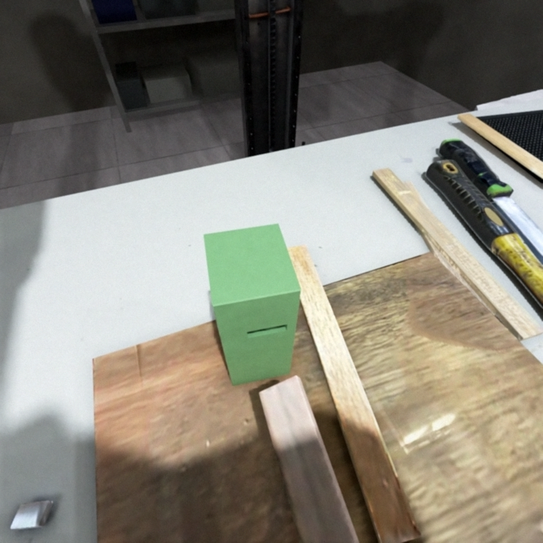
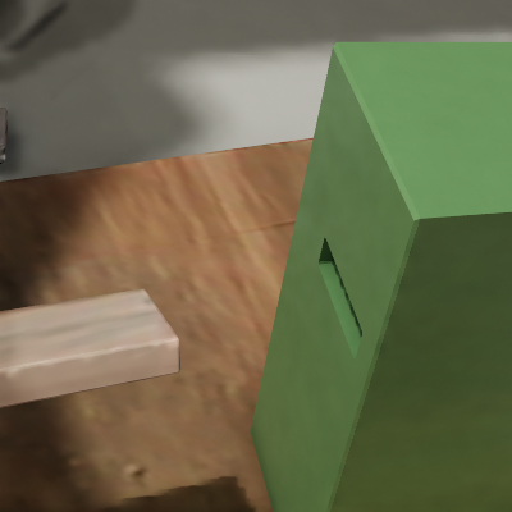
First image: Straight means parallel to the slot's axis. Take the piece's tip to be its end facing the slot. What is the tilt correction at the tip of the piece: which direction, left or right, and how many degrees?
Right, 4°

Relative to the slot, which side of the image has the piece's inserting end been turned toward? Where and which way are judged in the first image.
Left

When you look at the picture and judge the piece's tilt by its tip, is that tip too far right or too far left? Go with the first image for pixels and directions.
The tip is too far left.

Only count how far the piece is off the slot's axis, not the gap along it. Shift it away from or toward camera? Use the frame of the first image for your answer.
Toward

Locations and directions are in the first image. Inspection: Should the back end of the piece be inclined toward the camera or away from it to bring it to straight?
The back end should be inclined 2° toward the camera.

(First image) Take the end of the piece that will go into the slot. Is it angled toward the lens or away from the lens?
Toward the lens
